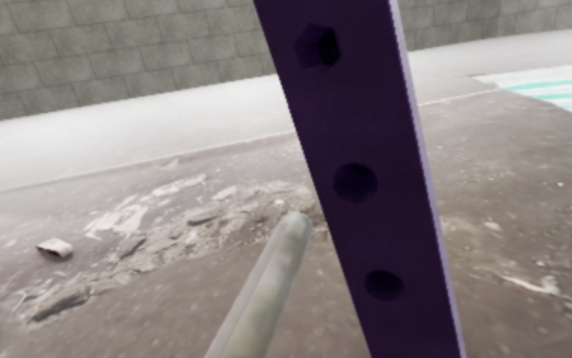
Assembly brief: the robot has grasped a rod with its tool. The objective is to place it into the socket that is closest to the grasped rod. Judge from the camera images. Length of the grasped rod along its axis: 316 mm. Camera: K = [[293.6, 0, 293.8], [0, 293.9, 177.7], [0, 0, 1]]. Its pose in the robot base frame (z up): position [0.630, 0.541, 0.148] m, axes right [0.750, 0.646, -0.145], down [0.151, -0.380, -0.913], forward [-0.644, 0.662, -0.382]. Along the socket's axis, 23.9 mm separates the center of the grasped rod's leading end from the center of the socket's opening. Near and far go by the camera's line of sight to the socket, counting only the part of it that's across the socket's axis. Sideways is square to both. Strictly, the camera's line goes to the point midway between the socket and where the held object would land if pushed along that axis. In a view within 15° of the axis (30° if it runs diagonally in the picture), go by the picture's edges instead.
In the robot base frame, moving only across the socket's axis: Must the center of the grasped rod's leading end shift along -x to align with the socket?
no
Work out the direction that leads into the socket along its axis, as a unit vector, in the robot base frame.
[-0.33, 0.94, 0.00]
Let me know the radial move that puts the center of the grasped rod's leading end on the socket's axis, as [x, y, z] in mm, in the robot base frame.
[6.9, 2.4, -2.1]
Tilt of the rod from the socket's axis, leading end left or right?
left
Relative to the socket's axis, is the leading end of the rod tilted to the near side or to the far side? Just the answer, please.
near side
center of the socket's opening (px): [354, 183]
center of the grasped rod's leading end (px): [299, 221]
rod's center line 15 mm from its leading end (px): [275, 274]
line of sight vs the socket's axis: 28°
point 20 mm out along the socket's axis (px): [337, 222]
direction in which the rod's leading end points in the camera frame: [0.28, -0.50, 0.82]
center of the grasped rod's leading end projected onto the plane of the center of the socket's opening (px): [328, 176]
